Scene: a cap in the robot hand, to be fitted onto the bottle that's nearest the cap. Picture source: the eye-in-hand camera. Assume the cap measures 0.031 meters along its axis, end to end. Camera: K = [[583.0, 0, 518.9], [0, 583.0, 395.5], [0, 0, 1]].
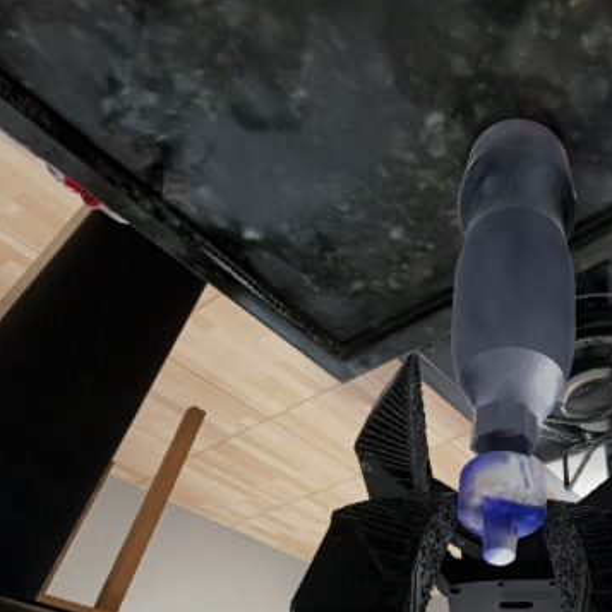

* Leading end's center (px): (502, 479)
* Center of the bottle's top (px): (503, 446)
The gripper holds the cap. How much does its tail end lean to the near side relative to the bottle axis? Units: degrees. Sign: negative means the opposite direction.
9
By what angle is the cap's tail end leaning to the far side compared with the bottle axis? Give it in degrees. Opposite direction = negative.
-9
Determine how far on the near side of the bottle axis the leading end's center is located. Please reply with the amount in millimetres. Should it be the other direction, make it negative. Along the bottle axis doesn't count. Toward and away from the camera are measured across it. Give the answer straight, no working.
-0.5
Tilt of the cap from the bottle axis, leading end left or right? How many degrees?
Right, 1°
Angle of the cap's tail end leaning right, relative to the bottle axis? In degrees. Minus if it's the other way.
-1
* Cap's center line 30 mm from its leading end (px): (499, 554)
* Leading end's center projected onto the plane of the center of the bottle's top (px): (504, 447)
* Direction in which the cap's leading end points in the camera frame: [0.02, -0.66, 0.75]
